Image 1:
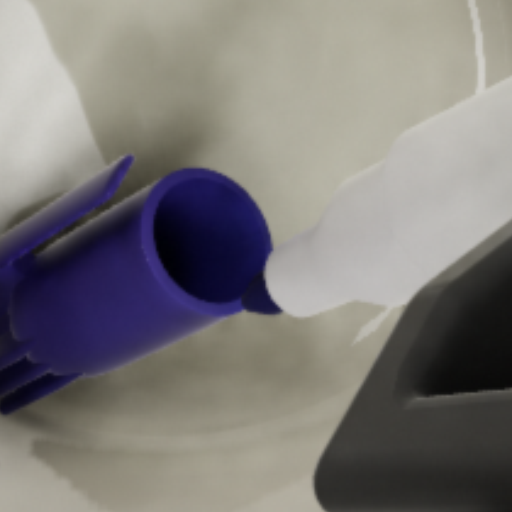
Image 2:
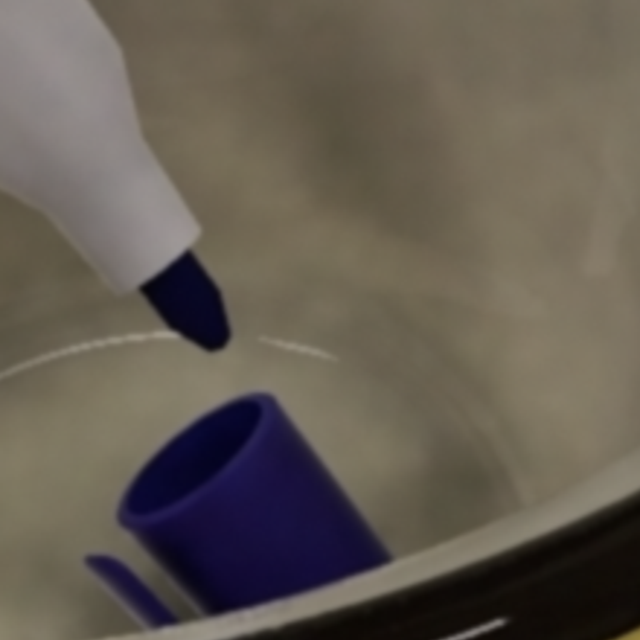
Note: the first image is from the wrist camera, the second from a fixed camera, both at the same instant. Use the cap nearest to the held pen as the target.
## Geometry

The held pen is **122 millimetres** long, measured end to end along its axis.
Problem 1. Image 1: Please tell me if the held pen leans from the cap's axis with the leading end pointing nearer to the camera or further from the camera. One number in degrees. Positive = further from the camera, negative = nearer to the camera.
-1

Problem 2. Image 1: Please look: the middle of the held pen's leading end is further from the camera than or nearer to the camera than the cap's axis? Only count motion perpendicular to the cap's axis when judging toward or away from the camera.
nearer

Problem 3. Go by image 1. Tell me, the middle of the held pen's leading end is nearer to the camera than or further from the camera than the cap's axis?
nearer
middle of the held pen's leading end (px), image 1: [246, 303]
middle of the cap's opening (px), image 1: [210, 239]
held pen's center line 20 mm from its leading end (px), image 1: [384, 237]
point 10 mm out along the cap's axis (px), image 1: [271, 207]
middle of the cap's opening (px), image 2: [193, 456]
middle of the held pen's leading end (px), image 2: [224, 348]
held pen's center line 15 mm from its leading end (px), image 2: [88, 169]
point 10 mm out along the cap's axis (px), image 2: [112, 357]
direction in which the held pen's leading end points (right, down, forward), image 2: [0.58, 0.73, 0.36]
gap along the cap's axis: 6.7 mm
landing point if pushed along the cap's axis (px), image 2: [279, 419]
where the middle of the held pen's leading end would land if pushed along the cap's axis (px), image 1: [205, 324]
